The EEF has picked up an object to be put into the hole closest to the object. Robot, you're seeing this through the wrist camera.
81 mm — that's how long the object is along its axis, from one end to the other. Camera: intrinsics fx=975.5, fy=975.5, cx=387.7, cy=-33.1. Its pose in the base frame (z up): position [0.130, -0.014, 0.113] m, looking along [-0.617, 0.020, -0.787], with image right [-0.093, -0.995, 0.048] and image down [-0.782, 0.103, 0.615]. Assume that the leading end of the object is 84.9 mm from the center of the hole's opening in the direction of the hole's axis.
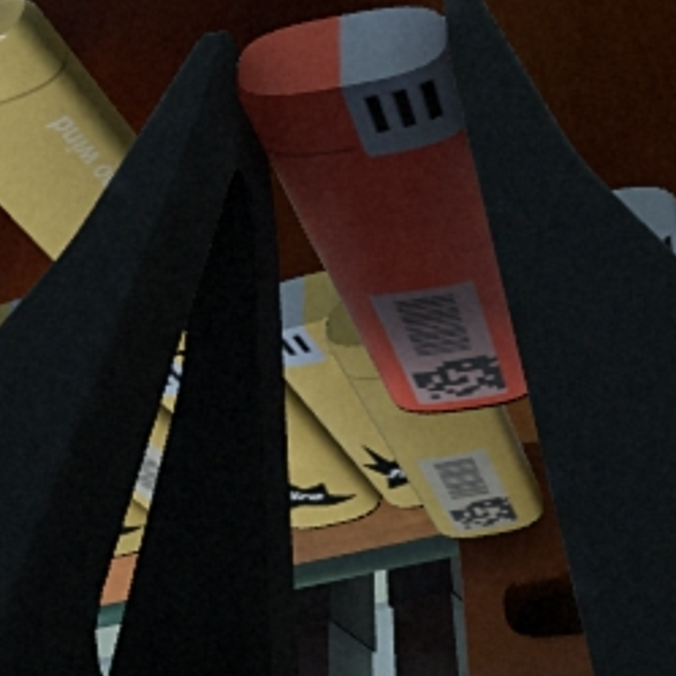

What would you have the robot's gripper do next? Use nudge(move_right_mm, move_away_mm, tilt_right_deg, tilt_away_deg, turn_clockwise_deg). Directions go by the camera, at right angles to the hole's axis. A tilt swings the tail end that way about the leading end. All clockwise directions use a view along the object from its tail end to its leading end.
nudge(2.8, -6.3, 0, 4, 0)
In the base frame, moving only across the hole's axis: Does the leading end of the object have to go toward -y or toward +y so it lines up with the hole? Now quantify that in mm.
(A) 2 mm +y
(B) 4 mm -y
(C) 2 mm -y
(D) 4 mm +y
B
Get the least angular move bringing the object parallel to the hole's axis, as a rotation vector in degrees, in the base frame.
[-1, 4, 1]
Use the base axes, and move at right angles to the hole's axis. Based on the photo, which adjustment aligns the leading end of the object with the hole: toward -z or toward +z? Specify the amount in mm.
+z, 6 mm
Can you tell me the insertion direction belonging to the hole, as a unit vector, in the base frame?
[-0.99, -0.15, 0.00]
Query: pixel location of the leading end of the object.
(464, 377)
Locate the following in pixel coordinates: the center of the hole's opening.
(564, 601)
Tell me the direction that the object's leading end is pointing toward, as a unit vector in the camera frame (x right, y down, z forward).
[0.22, 0.72, 0.66]
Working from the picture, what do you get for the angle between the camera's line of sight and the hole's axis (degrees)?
19 degrees
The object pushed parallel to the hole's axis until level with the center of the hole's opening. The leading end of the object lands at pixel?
(540, 575)
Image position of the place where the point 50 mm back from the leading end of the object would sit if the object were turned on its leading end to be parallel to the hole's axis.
(391, 186)
